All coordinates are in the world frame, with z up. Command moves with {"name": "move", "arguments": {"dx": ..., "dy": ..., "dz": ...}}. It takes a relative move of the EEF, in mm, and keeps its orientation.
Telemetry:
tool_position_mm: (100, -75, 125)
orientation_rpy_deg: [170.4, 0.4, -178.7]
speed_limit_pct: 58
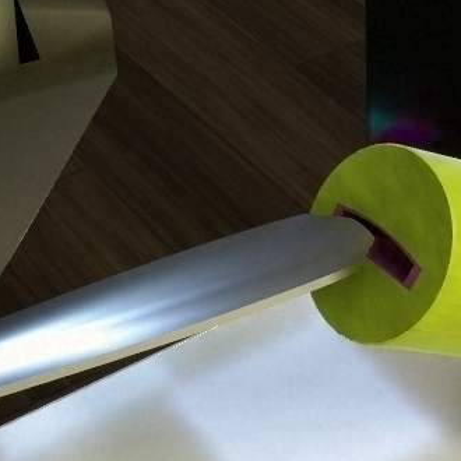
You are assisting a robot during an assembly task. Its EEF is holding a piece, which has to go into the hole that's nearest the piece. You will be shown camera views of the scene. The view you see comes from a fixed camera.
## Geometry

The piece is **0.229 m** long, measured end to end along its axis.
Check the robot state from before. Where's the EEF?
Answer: (100, -75, 125)
